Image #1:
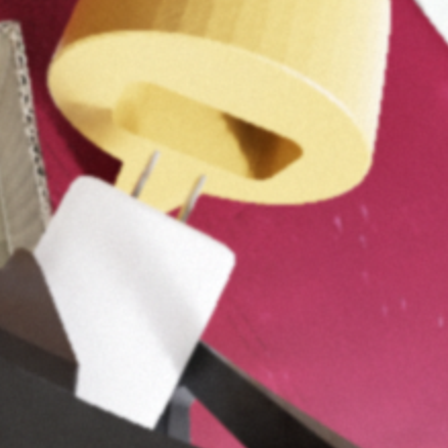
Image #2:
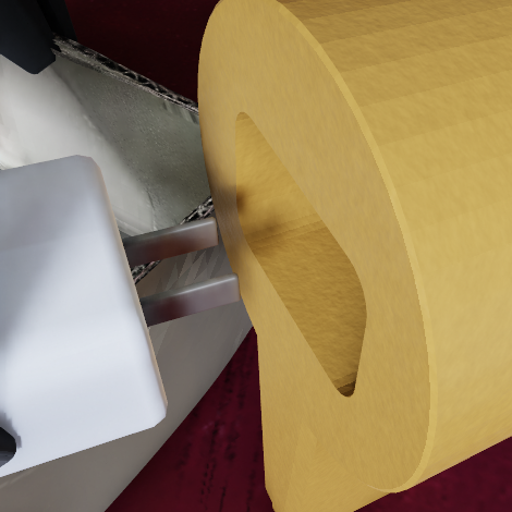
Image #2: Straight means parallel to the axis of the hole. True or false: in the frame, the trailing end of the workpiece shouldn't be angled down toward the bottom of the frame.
False
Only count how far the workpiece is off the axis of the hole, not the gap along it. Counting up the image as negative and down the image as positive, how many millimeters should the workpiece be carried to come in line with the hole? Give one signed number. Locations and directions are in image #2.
+2.6 mm
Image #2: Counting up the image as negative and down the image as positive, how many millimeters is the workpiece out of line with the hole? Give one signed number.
-2.6 mm
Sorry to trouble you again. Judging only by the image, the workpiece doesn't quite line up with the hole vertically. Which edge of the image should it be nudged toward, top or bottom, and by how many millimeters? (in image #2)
Bottom, 2.6 mm
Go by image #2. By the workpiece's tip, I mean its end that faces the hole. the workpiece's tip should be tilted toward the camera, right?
no
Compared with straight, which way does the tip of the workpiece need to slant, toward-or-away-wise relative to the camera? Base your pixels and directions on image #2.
Away from the camera
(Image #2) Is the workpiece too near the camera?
No
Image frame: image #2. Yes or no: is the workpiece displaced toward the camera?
No
